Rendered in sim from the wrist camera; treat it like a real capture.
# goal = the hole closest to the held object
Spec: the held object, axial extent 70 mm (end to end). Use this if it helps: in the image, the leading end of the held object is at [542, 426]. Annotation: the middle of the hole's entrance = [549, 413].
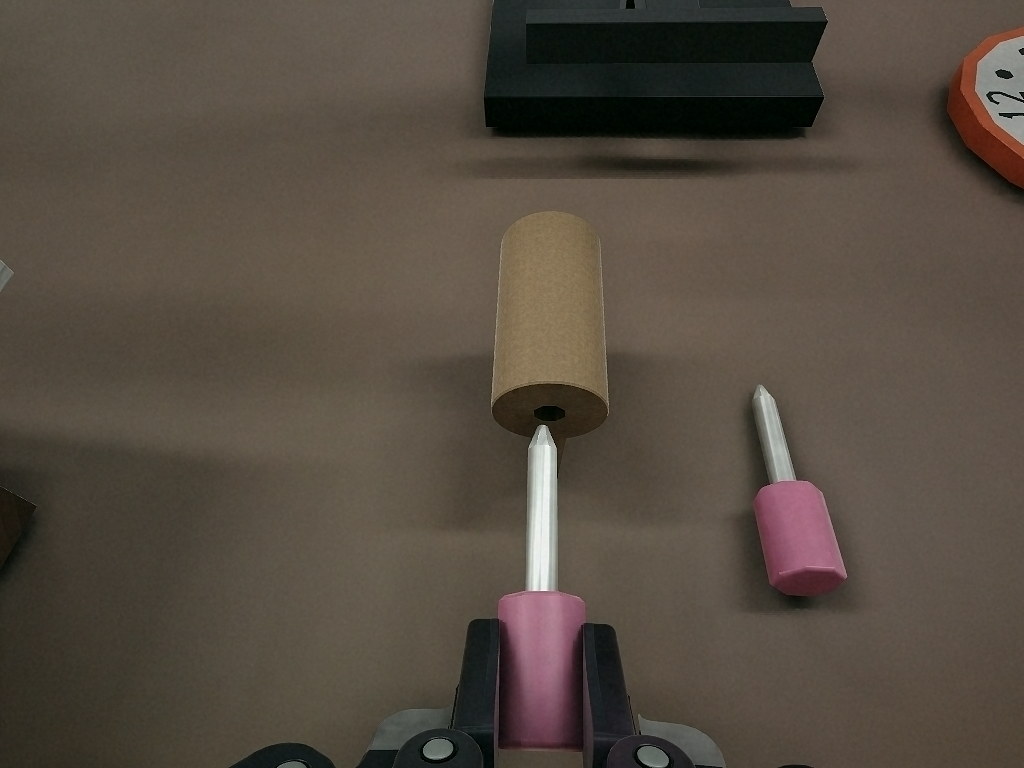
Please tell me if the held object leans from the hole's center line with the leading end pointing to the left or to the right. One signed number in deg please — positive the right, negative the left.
0

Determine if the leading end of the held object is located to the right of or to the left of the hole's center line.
left

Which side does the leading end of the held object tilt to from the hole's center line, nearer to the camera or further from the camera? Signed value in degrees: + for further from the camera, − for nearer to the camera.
1

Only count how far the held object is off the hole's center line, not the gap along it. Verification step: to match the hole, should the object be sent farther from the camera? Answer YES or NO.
YES

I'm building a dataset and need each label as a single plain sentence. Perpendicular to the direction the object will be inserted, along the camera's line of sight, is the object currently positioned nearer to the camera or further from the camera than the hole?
It is positioned nearer to the camera.
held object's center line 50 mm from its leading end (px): [541, 638]
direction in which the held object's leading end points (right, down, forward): [0.03, -0.85, 0.53]
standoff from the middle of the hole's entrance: 0.49 cm
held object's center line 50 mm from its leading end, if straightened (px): [539, 638]
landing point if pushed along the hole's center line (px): [542, 409]
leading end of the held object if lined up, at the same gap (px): [549, 430]
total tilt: 1 deg
